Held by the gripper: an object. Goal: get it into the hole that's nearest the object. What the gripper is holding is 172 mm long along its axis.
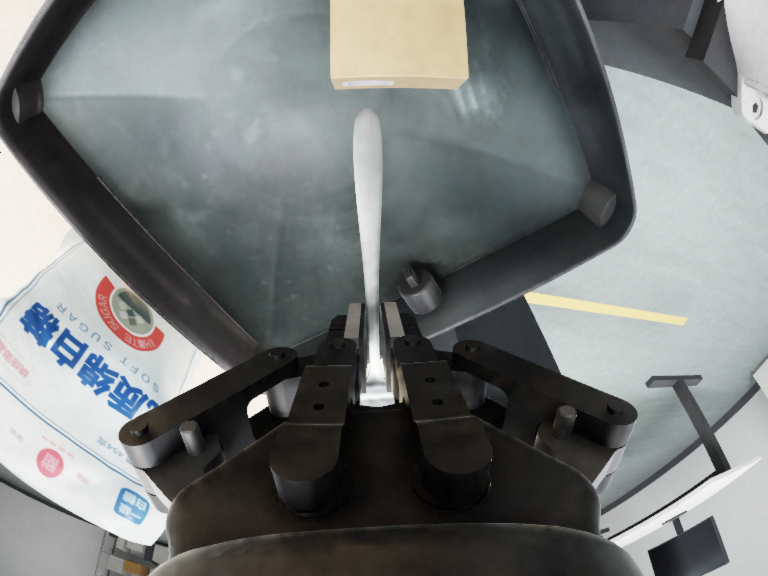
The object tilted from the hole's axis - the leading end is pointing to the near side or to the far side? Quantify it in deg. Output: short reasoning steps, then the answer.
If it were straight, the object would be seen about 79° from end-on
It's seen about 84° from end-on
Its tail end leans 84 - 79 = 5° to the far side, so its leading end points to the near side
Answer: Near side, 5°
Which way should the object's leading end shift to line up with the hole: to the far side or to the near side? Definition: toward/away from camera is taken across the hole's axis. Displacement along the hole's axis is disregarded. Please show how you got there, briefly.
Leading end at (366, 108), hole at (368, 83)
Gap along the axis ≈ 9.1 mm
Pushed straight in, it lands at (366, 85)
Its miss has a component of 2.9 px to the far side
Scale that way ≈ 0.67 px/mm
Offset = 2.9 / 0.67 = 4.3 mm
Answer: Near side
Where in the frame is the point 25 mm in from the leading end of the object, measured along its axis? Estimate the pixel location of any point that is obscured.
(368, 173)
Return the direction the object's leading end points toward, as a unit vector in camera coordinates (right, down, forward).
[-0.02, -0.93, -0.37]
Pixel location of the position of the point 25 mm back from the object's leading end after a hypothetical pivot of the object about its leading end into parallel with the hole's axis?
(368, 173)
